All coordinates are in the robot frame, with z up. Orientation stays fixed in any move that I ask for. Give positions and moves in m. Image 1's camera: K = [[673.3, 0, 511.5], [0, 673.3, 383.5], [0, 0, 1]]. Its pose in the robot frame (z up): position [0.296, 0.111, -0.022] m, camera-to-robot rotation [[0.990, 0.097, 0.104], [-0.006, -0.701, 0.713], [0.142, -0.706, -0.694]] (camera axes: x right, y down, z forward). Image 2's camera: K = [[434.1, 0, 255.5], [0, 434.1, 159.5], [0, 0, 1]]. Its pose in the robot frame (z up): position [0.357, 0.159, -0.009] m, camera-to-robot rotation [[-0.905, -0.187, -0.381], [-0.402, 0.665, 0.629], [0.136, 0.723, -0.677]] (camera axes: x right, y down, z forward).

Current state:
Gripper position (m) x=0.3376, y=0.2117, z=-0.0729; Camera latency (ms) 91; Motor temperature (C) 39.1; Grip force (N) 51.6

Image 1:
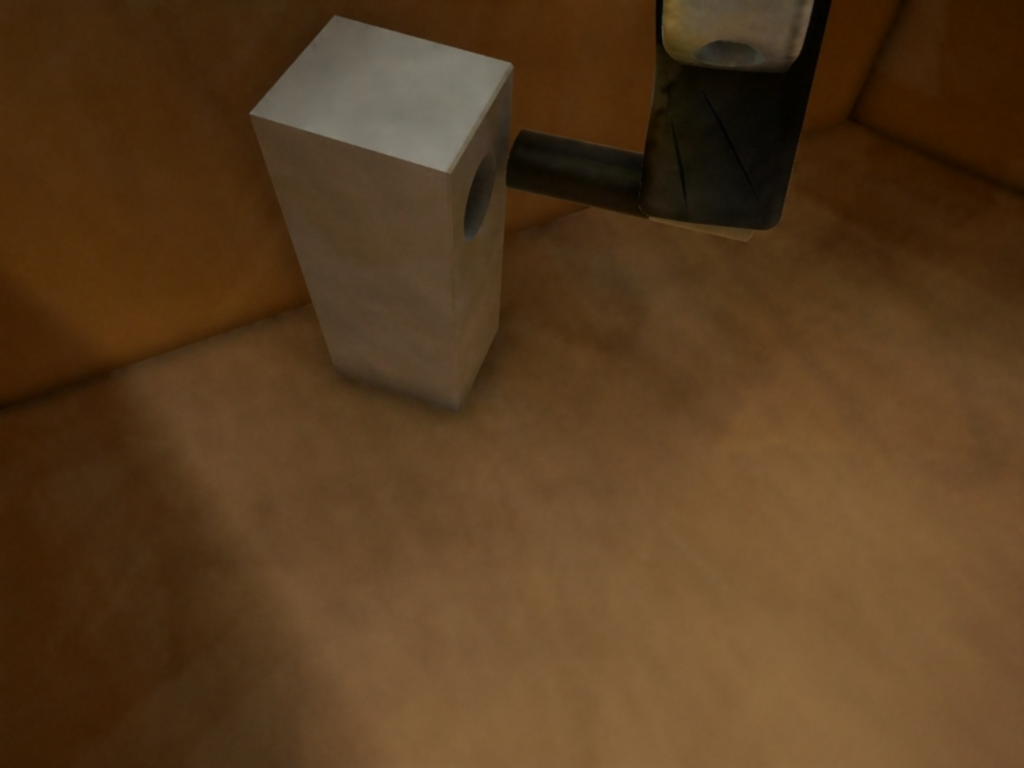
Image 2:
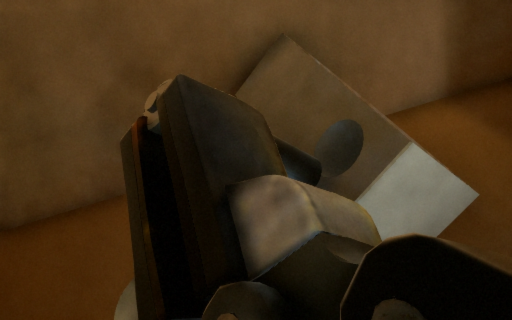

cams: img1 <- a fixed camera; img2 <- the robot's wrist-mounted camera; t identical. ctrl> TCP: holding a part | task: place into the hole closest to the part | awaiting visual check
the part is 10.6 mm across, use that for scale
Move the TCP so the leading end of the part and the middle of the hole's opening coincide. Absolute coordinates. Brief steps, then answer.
Now at x=0.3376, y=0.2117, z=-0.0729
Move by x=-0.0053, y=-0.0081, z=-0.0037
x: 0.3376 - 0.0053 = 0.3323
y: 0.2117 - 0.0081 = 0.2036
z: -0.0729 - 0.0037 = -0.0766
Final answer: x=0.3323, y=0.2036, z=-0.0766
